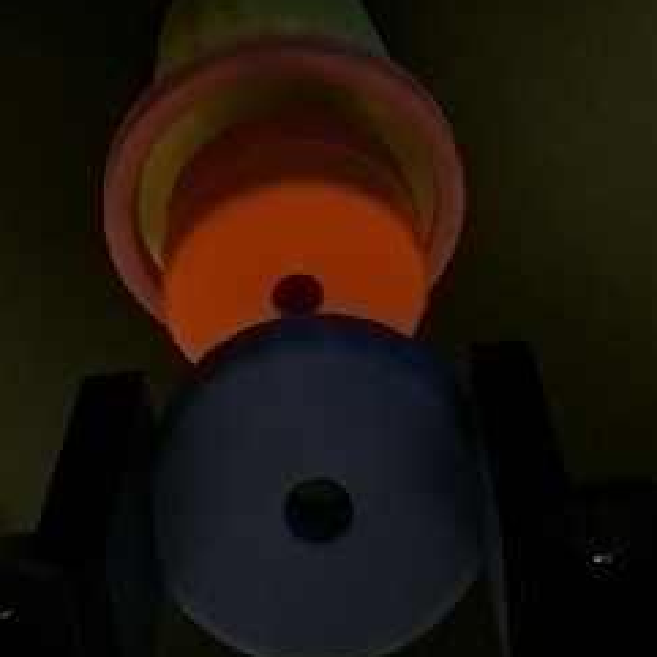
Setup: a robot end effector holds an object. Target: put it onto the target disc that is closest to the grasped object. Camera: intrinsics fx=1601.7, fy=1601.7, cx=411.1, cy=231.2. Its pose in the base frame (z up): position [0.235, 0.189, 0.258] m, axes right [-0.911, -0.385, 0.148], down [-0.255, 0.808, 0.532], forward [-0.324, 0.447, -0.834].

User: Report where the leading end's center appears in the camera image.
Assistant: [319, 470]
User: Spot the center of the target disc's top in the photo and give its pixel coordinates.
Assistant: [298, 296]
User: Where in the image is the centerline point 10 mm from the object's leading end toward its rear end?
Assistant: [318, 506]
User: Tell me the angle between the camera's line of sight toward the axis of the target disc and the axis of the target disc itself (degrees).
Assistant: 35
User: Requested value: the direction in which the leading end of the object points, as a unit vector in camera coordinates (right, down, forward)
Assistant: [-0.05, -0.23, 0.97]
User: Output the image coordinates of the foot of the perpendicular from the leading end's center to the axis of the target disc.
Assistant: [335, 528]
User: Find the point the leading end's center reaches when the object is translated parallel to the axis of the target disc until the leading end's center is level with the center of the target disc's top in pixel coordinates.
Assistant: [285, 243]
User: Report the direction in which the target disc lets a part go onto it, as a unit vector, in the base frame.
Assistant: [0.00, 0.00, -1.00]
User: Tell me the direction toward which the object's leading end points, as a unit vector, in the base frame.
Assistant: [-0.21, 0.26, -0.94]
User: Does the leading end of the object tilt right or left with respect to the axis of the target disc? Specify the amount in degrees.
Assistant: 4 degrees right
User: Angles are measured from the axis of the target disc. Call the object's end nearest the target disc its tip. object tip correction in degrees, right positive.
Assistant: -4
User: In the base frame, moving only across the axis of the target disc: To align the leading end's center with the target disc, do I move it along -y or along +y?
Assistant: +y
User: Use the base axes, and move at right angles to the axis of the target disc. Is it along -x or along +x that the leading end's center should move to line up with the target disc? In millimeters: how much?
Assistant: 5 mm -x
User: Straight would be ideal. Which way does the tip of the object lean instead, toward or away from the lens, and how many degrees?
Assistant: Away from the lens, 19°
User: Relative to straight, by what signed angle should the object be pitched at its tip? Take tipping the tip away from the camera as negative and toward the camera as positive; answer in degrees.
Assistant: +19°
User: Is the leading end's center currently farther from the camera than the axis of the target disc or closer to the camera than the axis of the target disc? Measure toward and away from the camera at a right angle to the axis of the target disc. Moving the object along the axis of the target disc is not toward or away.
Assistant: closer
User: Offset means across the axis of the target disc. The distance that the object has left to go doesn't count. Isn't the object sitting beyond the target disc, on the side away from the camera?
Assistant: No
